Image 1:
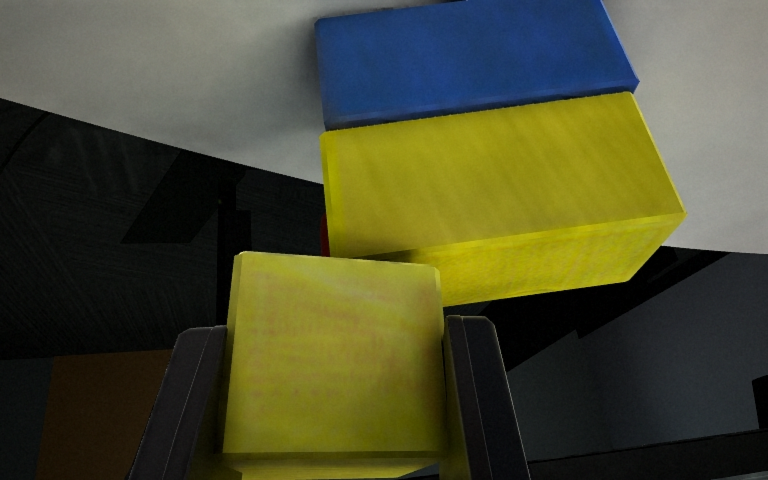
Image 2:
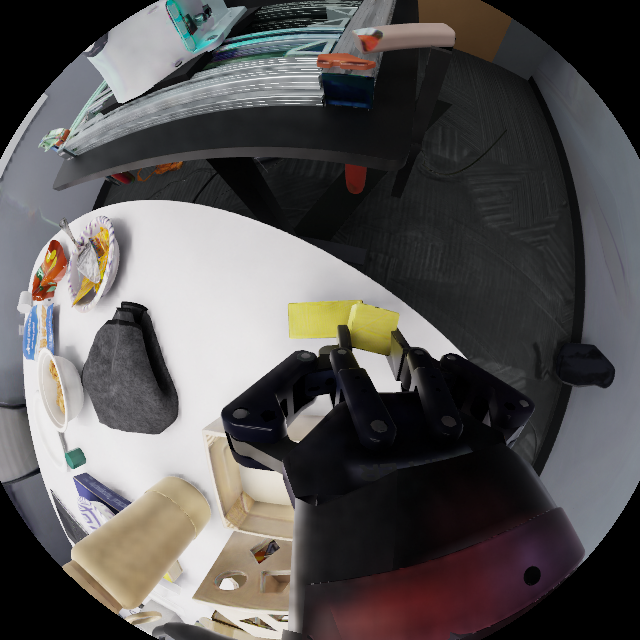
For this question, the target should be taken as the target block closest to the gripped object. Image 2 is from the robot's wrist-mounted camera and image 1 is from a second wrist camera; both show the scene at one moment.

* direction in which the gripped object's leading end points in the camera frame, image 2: [0.01, 0.01, 1.00]
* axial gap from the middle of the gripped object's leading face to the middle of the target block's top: 2.7 mm
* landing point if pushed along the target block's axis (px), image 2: [366, 328]
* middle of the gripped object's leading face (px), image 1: [328, 294]
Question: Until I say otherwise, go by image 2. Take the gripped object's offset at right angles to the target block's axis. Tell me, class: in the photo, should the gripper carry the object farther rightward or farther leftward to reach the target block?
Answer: It should carry it farther leftward.
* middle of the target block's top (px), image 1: [500, 274]
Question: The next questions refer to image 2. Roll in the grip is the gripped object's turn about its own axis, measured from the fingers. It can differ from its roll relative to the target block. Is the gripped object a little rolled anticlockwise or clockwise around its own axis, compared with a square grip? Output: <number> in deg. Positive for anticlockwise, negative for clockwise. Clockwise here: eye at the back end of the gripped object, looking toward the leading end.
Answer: -12
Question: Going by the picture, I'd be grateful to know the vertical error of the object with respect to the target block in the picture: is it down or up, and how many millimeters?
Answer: Down, 7.1 mm
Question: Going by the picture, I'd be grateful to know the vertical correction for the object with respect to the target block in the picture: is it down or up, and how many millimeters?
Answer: Up, 7.1 mm
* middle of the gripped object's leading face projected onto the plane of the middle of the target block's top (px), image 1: [326, 280]
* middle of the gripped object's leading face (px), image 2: [366, 328]
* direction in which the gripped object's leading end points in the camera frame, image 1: [-0.04, -0.88, 0.47]
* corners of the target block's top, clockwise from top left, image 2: [287, 302], [363, 299], [364, 336], [288, 339]
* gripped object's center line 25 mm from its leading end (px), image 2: [373, 329]
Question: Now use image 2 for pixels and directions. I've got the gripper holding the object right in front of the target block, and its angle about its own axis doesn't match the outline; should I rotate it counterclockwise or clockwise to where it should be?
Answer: Rotate it 16° counterclockwise.
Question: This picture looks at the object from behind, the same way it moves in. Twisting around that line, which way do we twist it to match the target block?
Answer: Counterclockwise.
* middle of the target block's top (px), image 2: [325, 319]
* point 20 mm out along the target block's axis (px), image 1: [527, 382]
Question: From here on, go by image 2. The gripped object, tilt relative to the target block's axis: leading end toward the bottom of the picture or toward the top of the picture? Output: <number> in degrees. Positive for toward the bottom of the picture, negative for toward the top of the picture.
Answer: -1
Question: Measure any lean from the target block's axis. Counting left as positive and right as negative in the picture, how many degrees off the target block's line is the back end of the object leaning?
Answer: -5°
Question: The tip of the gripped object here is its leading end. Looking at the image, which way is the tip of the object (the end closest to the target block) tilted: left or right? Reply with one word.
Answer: left
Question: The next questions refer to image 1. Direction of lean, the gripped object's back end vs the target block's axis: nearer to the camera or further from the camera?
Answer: nearer
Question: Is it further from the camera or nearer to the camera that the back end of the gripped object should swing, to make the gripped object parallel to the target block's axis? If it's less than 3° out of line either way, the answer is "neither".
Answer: neither
